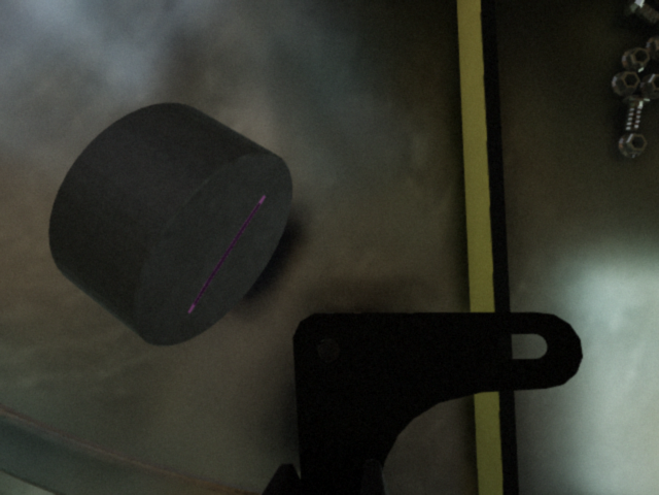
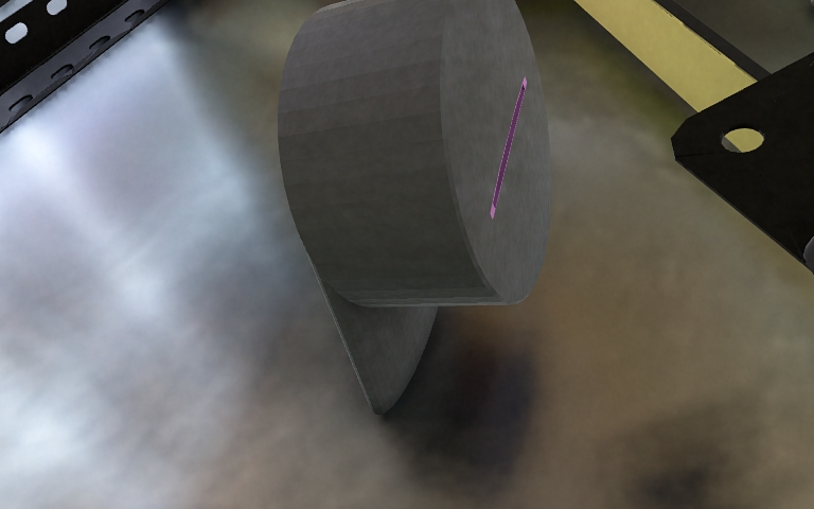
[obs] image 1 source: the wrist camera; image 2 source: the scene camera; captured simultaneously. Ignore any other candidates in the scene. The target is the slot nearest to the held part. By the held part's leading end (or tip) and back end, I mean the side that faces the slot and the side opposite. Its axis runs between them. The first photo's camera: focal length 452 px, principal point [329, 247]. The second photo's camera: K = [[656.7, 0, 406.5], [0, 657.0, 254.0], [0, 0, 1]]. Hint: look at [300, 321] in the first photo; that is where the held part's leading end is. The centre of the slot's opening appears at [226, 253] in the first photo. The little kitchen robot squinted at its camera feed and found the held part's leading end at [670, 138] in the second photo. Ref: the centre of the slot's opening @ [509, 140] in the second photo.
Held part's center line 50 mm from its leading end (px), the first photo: [436, 456]
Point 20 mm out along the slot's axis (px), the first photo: [278, 289]
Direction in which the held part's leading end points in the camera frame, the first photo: [-0.72, -0.65, 0.25]
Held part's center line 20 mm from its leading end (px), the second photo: [800, 140]
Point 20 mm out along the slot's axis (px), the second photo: [612, 126]
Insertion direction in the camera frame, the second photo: [-0.89, 0.05, 0.45]
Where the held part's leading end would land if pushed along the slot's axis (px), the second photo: [507, 158]
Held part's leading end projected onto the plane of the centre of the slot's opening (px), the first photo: [220, 266]
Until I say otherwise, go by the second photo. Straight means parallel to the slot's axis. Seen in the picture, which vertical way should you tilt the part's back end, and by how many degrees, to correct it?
Up, 8°
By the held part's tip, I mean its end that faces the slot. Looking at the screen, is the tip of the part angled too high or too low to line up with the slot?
Too high
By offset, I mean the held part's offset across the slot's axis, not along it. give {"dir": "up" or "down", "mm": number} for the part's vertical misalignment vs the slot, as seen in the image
{"dir": "down", "mm": 3.5}
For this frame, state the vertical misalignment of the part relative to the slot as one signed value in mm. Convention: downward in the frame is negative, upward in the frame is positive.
-3.5 mm
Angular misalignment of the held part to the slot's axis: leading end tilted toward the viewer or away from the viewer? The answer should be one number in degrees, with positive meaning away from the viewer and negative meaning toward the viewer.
7
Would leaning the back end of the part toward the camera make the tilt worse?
Yes
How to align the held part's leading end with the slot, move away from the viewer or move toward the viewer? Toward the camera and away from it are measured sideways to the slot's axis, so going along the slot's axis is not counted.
Away
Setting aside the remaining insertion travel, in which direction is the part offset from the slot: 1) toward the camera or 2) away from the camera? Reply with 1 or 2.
1
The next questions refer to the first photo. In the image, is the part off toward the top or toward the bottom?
Bottom
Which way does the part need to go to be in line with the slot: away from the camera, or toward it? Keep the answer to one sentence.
It needs to go toward the camera.
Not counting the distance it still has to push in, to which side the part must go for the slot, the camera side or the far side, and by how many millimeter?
To the camera side, 1.6 mm.
